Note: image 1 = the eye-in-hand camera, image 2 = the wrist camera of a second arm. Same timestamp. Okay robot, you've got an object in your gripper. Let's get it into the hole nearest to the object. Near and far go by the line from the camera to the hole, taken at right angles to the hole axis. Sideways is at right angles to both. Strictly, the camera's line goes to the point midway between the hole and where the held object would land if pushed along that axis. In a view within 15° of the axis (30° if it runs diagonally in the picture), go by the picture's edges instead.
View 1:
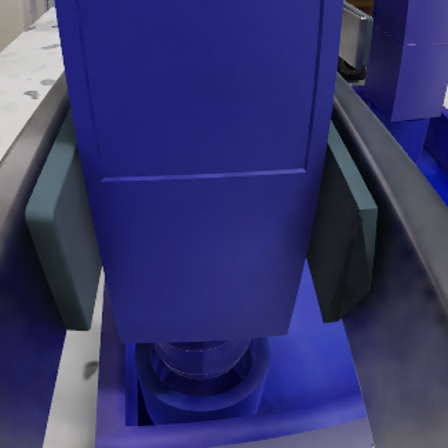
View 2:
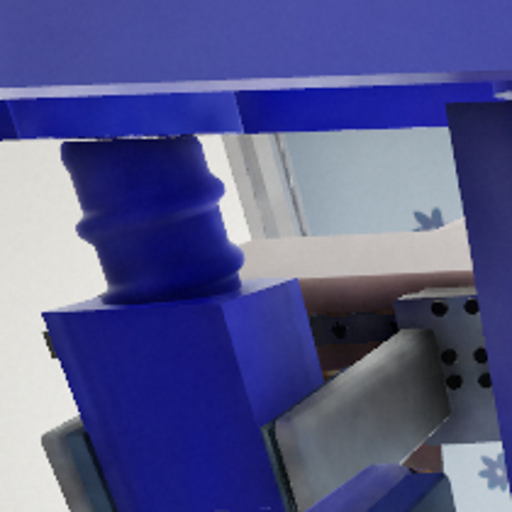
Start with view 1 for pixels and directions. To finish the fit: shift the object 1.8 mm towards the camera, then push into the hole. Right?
Yes. It's already straight, so go ahead.

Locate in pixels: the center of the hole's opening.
(202, 351)

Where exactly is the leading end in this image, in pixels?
(200, 344)

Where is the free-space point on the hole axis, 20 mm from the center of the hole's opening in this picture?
(201, 303)

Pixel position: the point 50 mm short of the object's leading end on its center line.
(199, 183)

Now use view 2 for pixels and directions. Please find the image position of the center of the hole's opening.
(137, 136)

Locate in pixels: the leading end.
(130, 139)

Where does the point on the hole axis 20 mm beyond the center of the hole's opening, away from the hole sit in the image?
(174, 258)

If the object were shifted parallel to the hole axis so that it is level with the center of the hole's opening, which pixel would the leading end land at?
(129, 136)

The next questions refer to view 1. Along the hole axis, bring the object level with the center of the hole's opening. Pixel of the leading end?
(200, 345)
